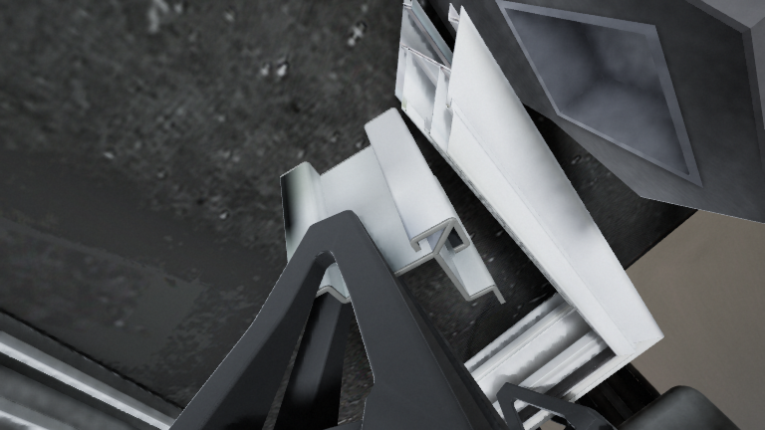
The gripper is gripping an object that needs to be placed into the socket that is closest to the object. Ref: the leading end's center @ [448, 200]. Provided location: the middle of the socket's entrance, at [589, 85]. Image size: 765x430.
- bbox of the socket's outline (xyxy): [503, 7, 690, 176]
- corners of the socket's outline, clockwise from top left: [503, 7], [645, 34], [690, 176], [560, 112]
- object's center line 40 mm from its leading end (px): [347, 257]
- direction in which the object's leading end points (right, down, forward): [0.86, -0.49, -0.17]
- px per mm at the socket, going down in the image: 3.2
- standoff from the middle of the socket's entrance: 0.0570 m
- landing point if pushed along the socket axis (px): [589, 79]
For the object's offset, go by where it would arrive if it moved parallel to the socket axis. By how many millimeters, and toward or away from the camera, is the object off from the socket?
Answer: 2.9 mm toward the camera.
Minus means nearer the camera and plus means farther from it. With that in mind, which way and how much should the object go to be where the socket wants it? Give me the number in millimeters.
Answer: +2.9 mm
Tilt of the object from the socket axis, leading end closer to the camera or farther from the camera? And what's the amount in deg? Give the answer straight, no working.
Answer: 0 degrees
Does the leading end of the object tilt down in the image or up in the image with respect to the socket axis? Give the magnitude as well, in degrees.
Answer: down, 12 degrees
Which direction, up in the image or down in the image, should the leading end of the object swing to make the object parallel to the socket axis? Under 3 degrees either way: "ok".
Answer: up
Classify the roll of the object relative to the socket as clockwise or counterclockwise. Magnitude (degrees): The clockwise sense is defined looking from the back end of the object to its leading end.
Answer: clockwise, 7 degrees
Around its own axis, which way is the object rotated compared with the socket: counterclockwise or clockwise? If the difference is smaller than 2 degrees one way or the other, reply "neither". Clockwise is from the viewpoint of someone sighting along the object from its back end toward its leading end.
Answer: clockwise
